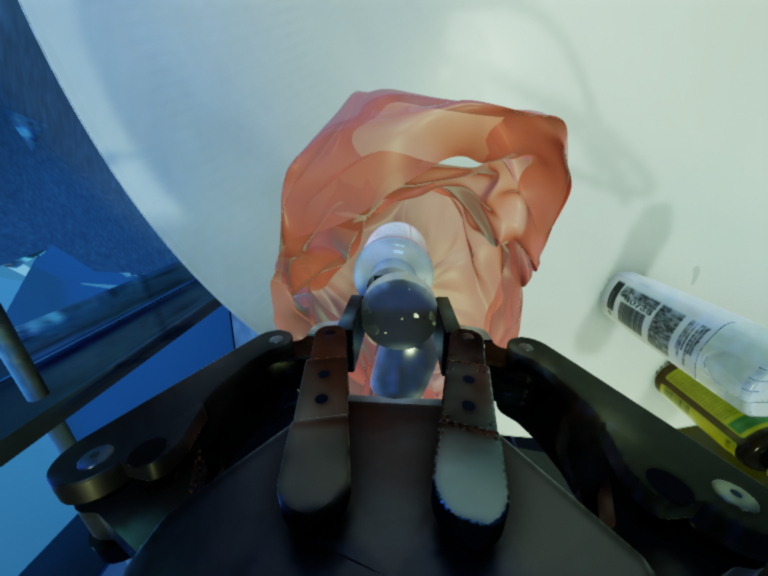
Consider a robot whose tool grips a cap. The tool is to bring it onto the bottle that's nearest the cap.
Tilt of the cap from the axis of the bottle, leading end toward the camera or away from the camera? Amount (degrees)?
Away, 3°
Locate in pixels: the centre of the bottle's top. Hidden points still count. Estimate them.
(391, 291)
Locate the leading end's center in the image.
(399, 307)
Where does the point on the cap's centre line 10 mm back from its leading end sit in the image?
(398, 315)
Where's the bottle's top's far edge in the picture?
(390, 314)
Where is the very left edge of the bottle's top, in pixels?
(366, 289)
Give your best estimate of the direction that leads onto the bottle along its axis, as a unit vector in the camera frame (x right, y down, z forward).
[0.07, -0.40, 0.91]
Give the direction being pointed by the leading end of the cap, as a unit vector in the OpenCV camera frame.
[0.07, -0.35, 0.93]
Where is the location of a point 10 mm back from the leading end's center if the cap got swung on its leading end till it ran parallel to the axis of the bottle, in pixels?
(398, 316)
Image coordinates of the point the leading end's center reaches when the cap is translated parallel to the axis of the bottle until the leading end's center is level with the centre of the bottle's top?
(399, 291)
